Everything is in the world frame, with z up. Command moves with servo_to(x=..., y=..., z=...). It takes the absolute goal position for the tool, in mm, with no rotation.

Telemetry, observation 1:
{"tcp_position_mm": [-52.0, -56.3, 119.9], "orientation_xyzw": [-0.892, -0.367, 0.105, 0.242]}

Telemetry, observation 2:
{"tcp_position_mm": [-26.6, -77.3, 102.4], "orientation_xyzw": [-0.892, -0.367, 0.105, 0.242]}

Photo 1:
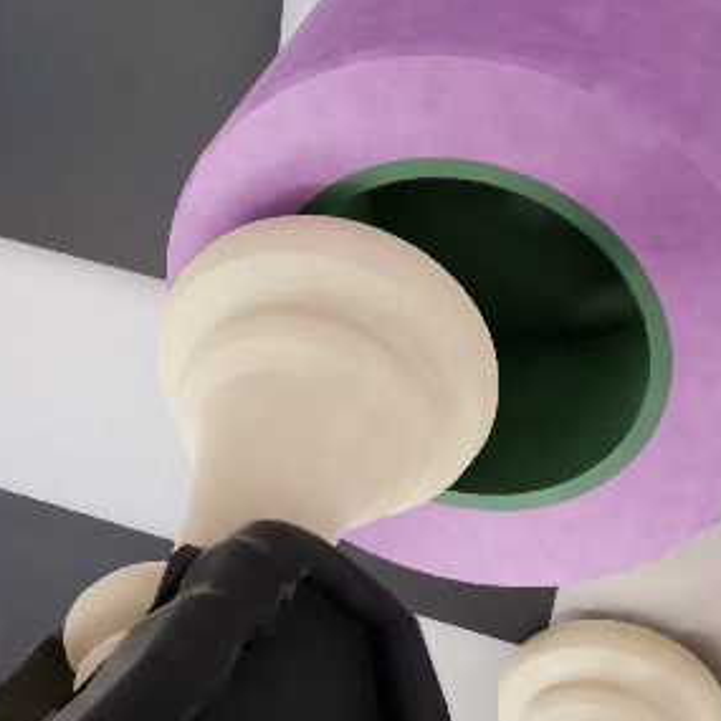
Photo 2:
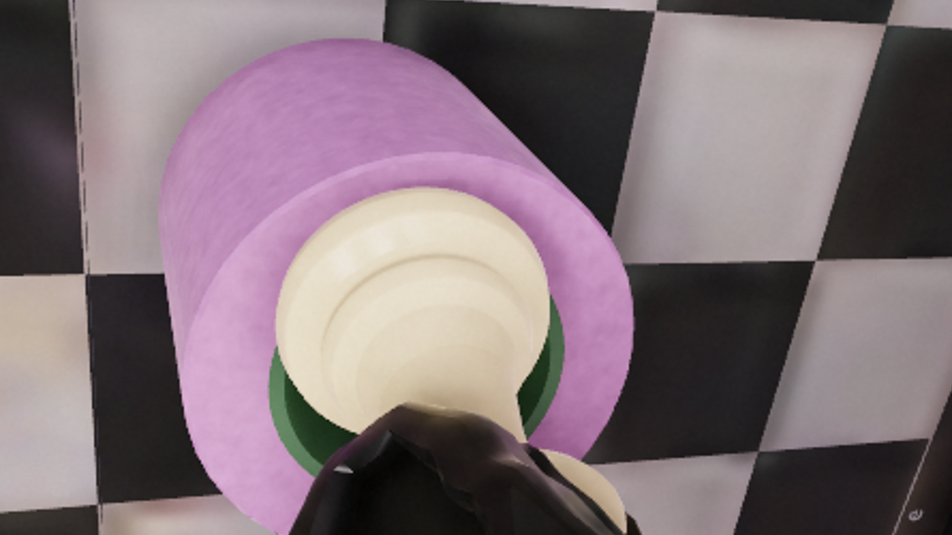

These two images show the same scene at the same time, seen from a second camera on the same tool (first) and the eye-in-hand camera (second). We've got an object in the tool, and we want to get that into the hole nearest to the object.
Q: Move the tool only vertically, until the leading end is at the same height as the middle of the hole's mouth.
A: servo_to(x=-26.6, y=-77.3, z=100.7)
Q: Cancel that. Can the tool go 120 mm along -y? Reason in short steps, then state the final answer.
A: Now at [-26.6, -77.3, 102.4]
Move by [0.0, -120.0, 0.0]
x: -26.6 + 0.0 = -26.6
y: -77.3 - 120.0 = -197.3
z: 102.4 + 0.0 = 102.4
Answer: servo_to(x=-26.6, y=-197.3, z=102.4)
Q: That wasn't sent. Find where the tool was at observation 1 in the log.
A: [-52.0, -56.3, 119.9]
